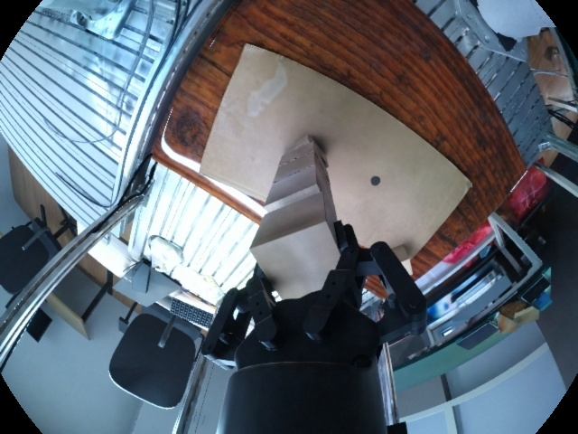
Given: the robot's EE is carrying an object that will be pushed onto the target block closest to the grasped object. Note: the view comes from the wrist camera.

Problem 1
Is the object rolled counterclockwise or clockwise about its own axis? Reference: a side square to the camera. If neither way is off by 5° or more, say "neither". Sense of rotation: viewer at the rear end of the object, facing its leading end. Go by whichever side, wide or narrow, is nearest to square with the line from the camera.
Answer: Counterclockwise

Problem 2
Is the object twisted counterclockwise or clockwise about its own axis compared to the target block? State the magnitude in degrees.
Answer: Clockwise, 1°

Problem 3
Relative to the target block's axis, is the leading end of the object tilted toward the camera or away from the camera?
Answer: Away

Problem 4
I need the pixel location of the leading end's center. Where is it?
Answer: (305,229)

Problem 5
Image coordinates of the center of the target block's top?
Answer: (302,219)

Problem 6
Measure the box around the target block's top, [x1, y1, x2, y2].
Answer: [262, 183, 340, 250]

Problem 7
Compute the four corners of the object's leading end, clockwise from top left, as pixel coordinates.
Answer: (264,214), (323,190), (345,244), (291,262)

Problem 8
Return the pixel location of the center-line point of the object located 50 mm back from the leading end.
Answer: (304,261)

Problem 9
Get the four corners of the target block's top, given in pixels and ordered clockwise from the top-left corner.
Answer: (262,206), (317,183), (340,232), (290,250)

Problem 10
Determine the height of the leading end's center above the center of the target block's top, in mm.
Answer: 18.0 mm

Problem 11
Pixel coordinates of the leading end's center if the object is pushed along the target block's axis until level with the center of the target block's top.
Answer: (306,219)

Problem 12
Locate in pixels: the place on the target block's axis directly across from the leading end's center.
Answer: (302,229)

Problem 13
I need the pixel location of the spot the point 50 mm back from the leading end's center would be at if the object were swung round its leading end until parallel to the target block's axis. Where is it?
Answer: (304,266)
